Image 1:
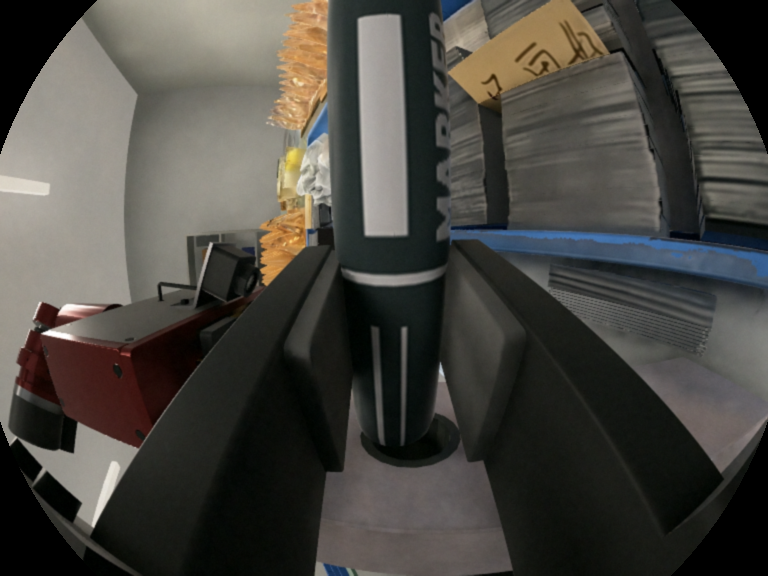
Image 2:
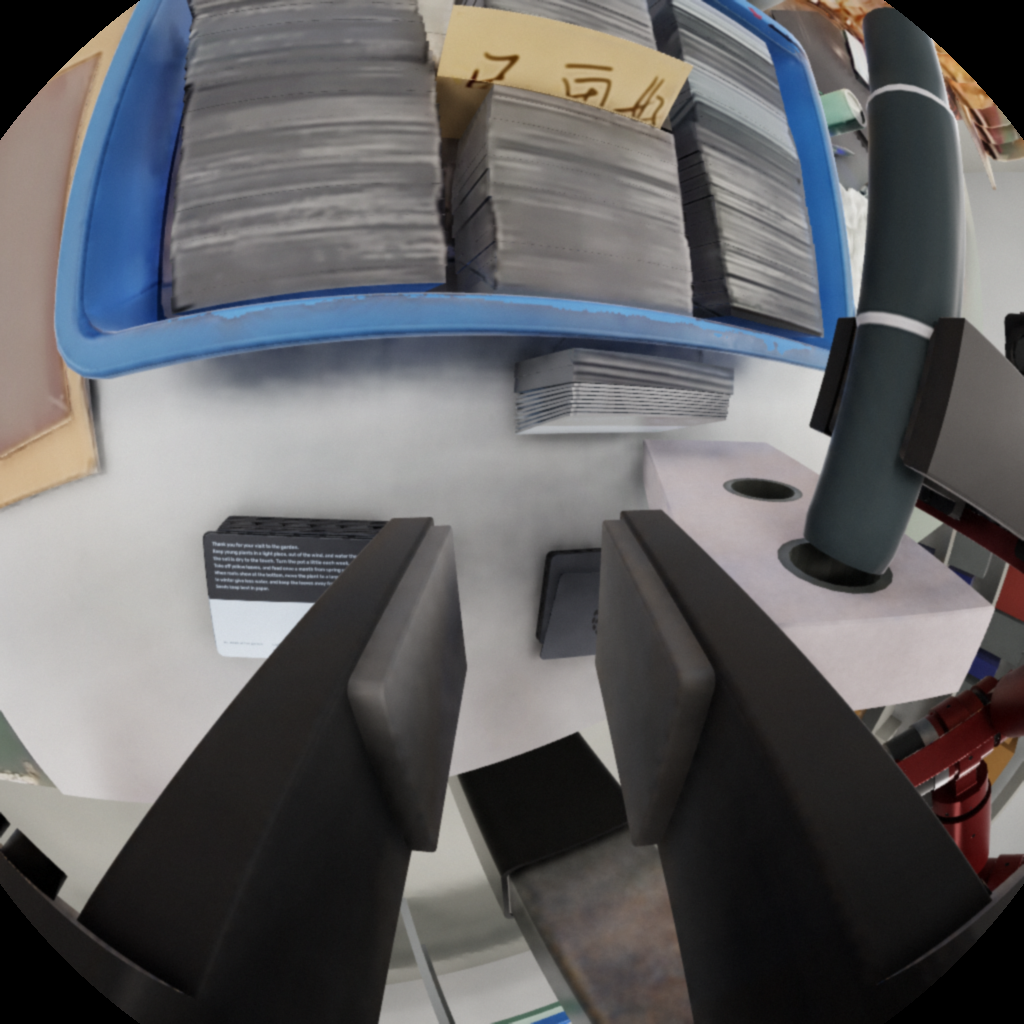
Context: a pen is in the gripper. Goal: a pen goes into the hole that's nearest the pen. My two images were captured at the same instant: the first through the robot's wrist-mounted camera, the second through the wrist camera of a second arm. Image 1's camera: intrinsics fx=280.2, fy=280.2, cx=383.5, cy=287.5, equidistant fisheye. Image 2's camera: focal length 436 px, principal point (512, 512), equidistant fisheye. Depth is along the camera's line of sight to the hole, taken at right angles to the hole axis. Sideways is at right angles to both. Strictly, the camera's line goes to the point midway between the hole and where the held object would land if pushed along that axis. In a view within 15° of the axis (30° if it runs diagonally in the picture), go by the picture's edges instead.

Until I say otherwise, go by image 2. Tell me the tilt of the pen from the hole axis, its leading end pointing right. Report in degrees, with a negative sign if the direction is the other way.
-11.4
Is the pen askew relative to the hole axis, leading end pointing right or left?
Left
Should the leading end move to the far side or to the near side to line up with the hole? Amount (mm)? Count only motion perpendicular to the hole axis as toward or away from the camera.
5 mm to the far side
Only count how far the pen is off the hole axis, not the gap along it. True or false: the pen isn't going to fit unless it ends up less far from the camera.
False
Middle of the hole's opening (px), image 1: (410, 434)
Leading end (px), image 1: (394, 418)
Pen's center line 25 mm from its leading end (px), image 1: (394, 349)
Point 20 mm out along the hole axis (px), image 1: (411, 374)
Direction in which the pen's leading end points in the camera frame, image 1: [0.03, 0.93, 0.37]
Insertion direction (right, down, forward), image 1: [0.02, 0.99, 0.12]
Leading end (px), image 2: (843, 551)
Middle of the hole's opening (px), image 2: (835, 562)
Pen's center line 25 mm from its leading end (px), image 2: (883, 440)
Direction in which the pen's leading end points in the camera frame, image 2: [-0.19, 0.92, 0.35]
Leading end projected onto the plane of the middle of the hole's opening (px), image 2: (839, 571)
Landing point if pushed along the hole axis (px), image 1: (395, 431)
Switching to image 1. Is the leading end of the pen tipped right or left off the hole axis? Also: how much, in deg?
0.4° left
